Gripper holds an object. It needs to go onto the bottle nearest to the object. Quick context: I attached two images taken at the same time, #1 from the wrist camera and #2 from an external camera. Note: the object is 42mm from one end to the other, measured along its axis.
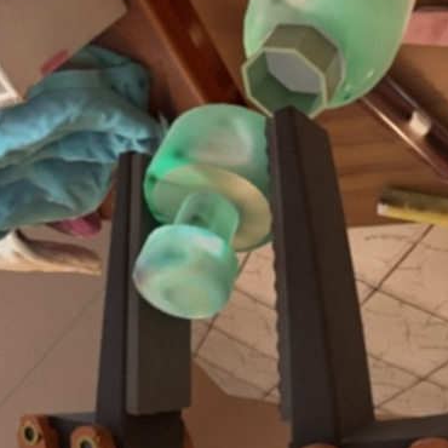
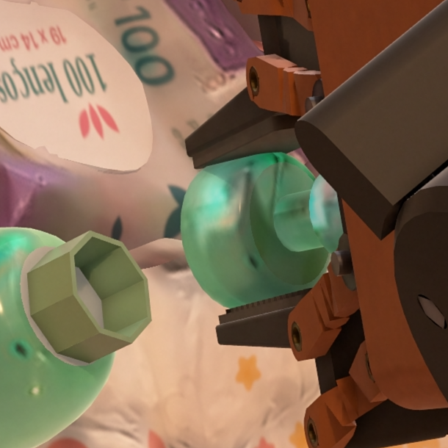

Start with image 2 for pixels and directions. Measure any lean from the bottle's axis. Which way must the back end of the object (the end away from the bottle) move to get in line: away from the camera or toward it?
Away from the camera
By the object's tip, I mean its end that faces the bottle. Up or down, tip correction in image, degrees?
Down 11°
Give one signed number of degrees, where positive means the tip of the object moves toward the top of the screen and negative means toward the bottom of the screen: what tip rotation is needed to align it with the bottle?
-11
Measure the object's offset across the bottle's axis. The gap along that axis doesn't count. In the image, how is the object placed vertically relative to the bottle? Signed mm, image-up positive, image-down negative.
-1.6 mm
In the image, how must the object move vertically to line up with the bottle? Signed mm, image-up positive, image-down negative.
+1.6 mm
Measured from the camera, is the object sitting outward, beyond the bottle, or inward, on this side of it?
Outward
